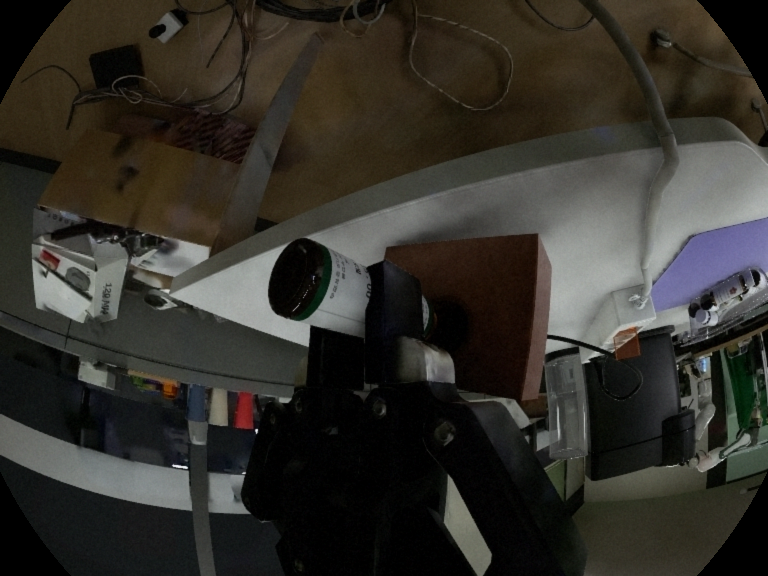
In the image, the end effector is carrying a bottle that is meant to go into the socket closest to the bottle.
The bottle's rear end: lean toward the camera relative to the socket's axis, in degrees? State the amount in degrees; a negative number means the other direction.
+1
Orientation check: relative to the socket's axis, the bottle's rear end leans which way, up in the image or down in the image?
Down
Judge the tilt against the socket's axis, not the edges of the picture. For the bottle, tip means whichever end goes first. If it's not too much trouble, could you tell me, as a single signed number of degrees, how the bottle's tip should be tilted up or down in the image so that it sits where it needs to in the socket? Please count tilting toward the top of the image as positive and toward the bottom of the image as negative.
-2°
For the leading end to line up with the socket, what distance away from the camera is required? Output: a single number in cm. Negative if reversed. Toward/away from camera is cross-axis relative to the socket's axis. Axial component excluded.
-0.5
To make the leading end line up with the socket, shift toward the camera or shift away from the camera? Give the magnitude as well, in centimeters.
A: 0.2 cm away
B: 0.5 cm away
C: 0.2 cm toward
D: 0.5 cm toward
D
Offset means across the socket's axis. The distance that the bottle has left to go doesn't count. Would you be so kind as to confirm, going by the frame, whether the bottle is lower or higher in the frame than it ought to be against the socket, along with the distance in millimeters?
Lower, 2 mm
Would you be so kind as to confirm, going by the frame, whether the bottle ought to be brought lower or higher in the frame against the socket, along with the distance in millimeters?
Higher, 2 mm
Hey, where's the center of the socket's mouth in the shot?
(442, 327)
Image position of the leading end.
(421, 323)
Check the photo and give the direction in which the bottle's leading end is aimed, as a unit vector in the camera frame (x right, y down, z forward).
[0.63, 0.28, 0.72]
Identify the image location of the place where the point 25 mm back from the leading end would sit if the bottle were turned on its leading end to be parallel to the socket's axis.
(387, 309)
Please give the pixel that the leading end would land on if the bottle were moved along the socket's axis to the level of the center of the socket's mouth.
(433, 328)
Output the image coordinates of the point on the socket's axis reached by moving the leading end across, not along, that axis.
(431, 322)
